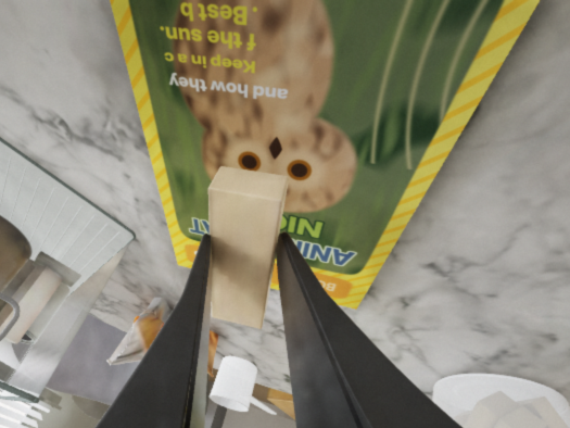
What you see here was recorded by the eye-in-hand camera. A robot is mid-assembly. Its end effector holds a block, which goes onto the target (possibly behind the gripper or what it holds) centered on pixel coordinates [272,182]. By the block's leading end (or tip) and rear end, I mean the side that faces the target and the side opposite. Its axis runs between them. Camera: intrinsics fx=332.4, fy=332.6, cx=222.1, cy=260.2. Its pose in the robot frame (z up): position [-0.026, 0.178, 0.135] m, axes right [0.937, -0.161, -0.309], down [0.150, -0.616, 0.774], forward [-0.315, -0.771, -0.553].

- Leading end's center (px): [247, 246]
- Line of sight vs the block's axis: 43°
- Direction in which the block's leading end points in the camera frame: [0.27, -0.68, 0.68]
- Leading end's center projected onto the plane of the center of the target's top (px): [267, 190]

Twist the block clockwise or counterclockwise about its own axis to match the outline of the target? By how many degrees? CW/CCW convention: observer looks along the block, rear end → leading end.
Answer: 0°

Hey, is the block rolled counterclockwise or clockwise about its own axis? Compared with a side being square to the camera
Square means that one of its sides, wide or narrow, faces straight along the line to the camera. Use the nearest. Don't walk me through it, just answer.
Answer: Counterclockwise

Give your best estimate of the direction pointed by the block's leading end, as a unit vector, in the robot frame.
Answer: [-0.06, -0.15, -0.99]

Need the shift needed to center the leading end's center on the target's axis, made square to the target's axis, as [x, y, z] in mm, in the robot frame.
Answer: [2.5, 5.3, 0.0]

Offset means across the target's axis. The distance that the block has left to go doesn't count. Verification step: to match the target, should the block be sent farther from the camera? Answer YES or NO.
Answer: NO

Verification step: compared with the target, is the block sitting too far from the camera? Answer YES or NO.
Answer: YES

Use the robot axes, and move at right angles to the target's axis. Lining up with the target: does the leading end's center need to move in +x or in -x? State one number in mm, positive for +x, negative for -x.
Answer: 2.5

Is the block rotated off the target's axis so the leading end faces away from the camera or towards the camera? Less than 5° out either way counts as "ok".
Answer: Away
